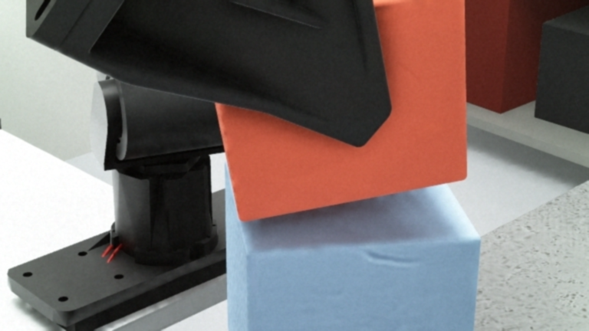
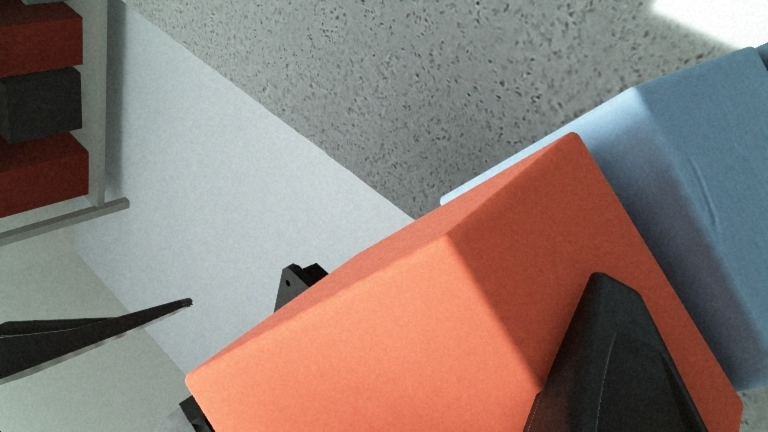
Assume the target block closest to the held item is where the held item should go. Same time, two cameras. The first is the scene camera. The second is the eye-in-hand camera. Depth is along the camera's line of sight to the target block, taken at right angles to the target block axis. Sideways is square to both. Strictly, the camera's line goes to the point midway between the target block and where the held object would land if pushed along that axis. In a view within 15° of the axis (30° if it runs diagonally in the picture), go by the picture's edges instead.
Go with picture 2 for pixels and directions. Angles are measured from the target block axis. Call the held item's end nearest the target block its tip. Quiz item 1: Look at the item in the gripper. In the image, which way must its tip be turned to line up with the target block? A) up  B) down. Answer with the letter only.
B
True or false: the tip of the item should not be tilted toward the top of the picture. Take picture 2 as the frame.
True
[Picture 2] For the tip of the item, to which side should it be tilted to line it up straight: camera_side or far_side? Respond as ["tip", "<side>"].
["tip", "camera_side"]
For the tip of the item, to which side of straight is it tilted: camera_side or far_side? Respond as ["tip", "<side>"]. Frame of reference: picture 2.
["tip", "far_side"]
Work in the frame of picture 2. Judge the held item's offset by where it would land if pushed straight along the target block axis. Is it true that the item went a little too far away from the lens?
Yes
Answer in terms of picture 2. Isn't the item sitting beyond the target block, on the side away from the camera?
Yes
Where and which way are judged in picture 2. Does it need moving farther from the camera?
No.
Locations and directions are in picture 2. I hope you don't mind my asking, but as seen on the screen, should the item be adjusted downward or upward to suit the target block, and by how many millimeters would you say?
Upward, 1.5 mm
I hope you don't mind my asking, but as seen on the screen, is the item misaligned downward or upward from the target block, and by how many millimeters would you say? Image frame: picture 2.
Downward, 1.5 mm
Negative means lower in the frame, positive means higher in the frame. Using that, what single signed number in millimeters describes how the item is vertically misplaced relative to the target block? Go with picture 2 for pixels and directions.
-1.5 mm
